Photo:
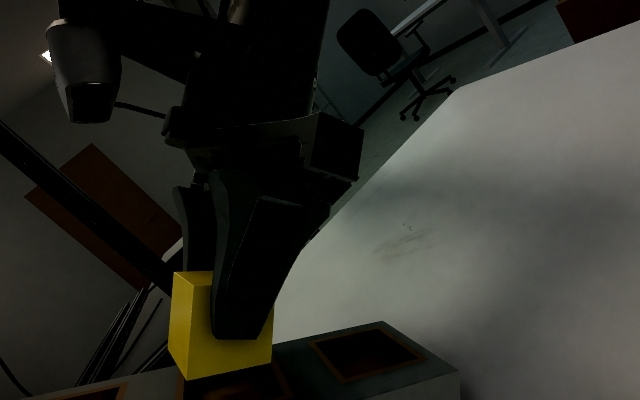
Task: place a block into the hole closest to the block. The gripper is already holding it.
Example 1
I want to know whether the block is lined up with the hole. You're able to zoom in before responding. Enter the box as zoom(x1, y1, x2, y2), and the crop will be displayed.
zoom(110, 150, 360, 400)
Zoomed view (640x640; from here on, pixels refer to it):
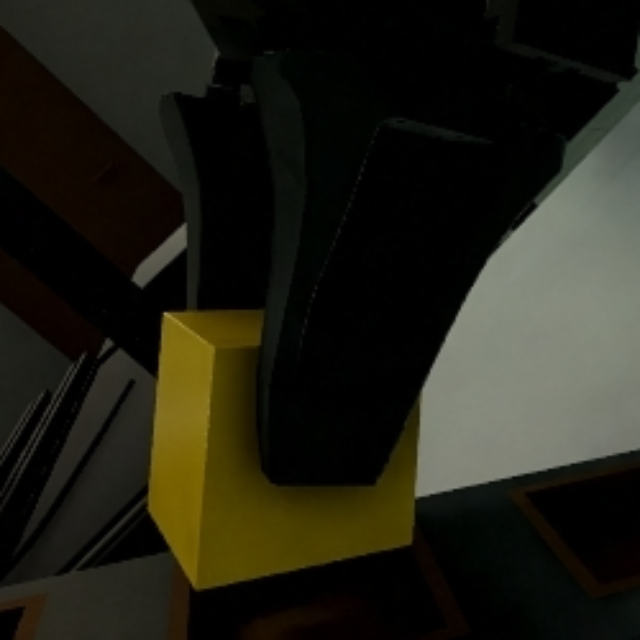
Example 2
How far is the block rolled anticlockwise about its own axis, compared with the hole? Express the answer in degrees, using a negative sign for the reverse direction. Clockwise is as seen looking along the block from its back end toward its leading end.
14
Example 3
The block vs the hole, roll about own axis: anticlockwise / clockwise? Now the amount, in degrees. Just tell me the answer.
14° anticlockwise
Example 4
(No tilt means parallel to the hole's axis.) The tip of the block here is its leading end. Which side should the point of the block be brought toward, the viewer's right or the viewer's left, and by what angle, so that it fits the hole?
The viewer's right, 8°
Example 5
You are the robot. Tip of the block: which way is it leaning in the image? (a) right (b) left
b
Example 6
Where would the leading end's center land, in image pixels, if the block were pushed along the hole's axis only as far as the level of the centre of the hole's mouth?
(280, 592)
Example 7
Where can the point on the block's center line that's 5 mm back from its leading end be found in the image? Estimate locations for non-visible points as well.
(277, 501)
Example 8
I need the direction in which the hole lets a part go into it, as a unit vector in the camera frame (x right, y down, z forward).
[0.06, 1.00, 0.03]
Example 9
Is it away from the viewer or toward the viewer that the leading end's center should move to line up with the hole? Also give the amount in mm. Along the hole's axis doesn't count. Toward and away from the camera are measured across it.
3.4 mm toward
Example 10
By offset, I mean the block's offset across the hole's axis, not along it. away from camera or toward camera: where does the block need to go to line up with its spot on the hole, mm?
toward camera, 3.4 mm
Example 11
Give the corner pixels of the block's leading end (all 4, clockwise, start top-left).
(146, 509), (334, 480), (412, 545), (195, 592)
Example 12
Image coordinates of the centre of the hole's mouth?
(309, 595)
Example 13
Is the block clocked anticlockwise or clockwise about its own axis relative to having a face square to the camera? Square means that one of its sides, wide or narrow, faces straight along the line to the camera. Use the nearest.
anticlockwise
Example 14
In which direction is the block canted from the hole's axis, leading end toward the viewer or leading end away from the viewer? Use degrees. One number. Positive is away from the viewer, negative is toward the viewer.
-3
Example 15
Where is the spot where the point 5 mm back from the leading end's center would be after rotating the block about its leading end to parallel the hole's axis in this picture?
(274, 502)
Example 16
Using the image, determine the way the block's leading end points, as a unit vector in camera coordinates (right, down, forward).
[-0.06, 1.00, -0.06]
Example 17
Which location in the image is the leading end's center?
(276, 527)
